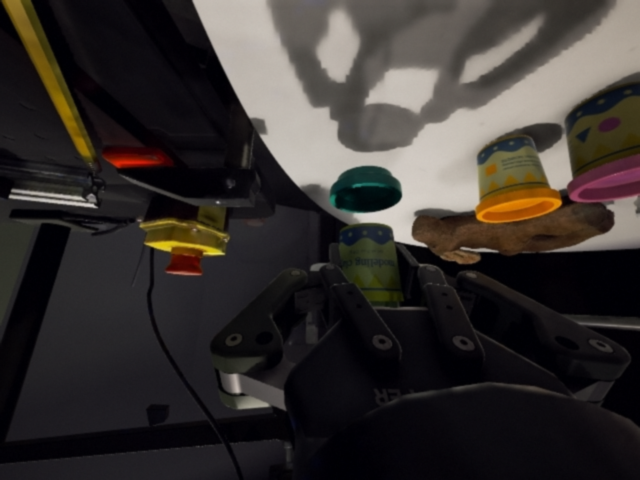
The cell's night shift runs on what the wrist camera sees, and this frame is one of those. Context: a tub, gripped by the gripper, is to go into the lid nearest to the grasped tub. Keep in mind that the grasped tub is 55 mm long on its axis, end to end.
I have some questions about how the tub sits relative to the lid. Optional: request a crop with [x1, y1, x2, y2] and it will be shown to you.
[250, 180, 450, 380]
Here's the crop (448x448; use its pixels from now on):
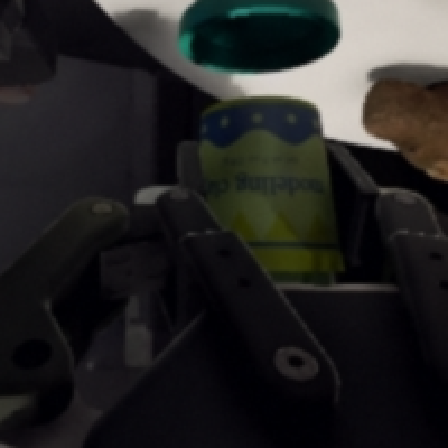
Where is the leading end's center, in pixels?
[259, 112]
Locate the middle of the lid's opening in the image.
[257, 46]
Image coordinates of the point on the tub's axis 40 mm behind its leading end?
[263, 239]
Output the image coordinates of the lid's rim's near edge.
[256, 14]
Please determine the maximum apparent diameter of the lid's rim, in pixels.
138 px
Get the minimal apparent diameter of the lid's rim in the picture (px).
56 px
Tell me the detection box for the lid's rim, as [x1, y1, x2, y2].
[190, 14, 327, 70]
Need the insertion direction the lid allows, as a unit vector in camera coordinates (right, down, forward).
[0.02, -0.97, 0.25]
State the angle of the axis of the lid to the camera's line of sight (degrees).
66 deg
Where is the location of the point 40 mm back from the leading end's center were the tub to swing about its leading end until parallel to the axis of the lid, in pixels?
[262, 239]
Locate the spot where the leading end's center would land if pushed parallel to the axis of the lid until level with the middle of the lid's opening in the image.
[257, 53]
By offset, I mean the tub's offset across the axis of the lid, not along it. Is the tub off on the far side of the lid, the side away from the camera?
Yes
